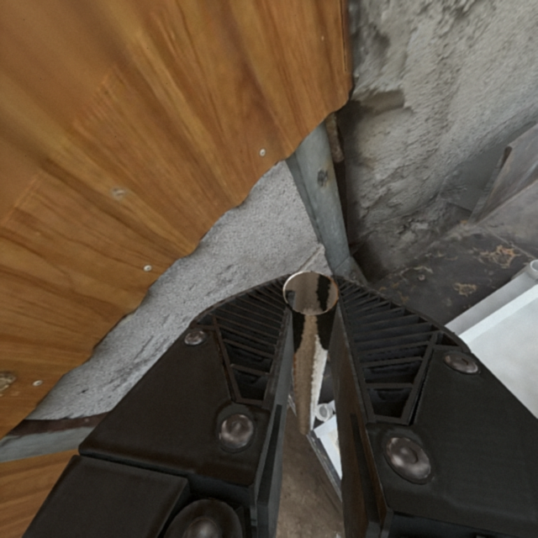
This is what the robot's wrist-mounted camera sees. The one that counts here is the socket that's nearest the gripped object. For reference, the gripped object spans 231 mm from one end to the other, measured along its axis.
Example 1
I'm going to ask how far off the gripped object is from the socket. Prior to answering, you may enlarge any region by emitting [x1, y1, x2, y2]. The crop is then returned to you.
[260, 390, 360, 490]
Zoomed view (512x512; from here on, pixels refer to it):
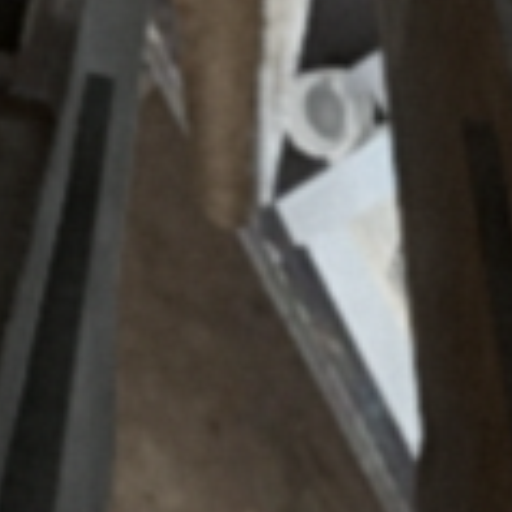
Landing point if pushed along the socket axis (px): (318, 140)
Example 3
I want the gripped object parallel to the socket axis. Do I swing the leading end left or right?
Right
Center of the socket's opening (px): (317, 113)
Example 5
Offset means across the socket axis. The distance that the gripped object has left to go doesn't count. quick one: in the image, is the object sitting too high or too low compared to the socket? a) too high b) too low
b
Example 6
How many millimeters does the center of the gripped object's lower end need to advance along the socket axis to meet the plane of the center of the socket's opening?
Unclear when looking along the axis: roughly 96 to 137 mm. A look from the side would help.
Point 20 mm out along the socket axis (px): (306, 117)
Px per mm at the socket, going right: 3.6
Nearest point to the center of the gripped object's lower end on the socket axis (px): (231, 143)
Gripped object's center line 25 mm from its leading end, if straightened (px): (203, 194)
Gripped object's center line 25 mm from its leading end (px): (232, 159)
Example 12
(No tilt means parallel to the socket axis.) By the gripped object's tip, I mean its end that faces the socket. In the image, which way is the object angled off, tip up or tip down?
Tip down
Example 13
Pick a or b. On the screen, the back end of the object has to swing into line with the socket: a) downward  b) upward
a
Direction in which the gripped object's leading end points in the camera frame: [0.11, 0.66, 0.74]
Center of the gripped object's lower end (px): (231, 181)
